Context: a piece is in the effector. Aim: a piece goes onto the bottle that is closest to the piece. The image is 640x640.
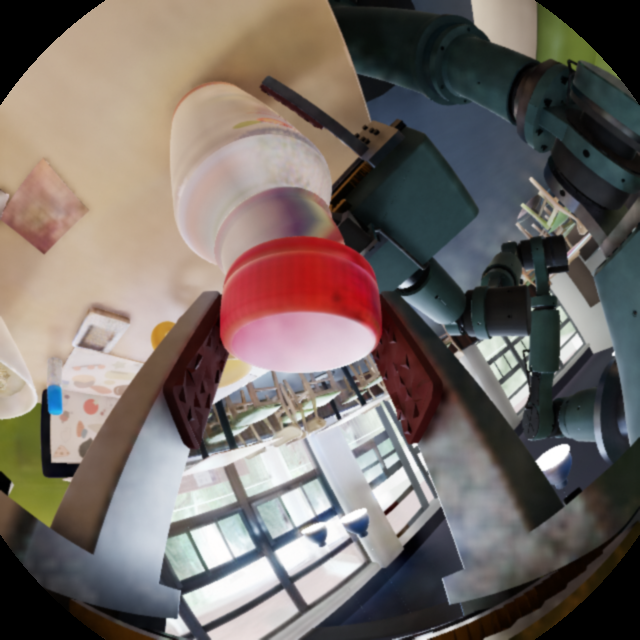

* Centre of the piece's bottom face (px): (300, 291)
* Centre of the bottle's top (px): (290, 269)
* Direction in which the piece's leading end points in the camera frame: [-0.05, -0.87, 0.50]
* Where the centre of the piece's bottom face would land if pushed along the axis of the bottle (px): (289, 269)

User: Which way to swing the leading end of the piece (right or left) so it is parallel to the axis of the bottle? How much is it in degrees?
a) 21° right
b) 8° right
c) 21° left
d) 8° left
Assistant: c

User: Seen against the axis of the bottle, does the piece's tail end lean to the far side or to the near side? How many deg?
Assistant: Near side, 7°

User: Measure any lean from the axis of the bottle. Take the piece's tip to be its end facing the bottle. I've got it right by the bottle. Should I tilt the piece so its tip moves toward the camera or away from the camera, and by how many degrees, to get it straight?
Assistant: Tip toward the camera, 7°
